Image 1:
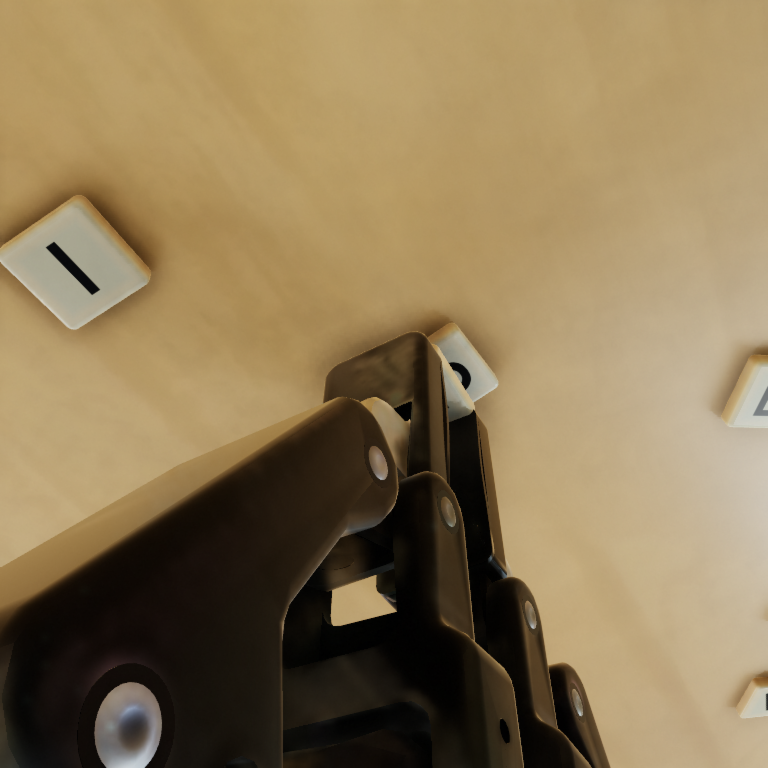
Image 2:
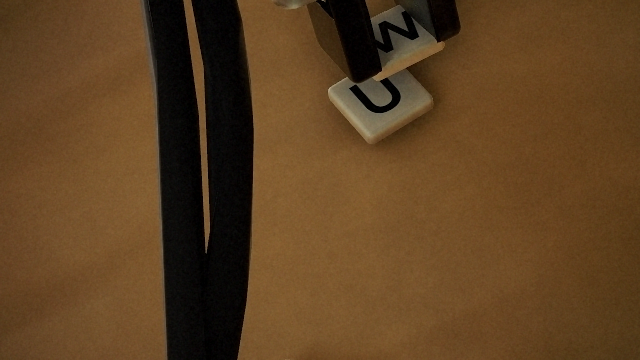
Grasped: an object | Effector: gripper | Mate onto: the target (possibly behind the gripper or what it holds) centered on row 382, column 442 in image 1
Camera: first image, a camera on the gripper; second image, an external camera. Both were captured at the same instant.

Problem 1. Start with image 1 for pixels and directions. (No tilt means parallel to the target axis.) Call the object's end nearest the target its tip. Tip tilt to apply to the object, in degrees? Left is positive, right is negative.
+13.9°
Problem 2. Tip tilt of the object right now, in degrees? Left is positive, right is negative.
-13.9°
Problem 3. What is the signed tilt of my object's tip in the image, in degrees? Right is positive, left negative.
13.9°
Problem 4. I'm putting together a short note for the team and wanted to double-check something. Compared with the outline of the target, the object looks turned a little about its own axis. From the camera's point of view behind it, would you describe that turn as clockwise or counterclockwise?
Clockwise
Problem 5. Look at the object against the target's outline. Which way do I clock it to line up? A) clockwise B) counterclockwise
B
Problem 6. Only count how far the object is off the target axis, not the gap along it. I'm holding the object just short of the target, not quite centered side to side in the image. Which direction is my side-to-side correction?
Rightward.
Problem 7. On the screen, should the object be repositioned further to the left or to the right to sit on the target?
It should be repositioned further to the right.
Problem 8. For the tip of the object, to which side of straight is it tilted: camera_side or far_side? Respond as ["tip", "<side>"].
["tip", "camera_side"]
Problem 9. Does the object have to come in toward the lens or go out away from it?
out
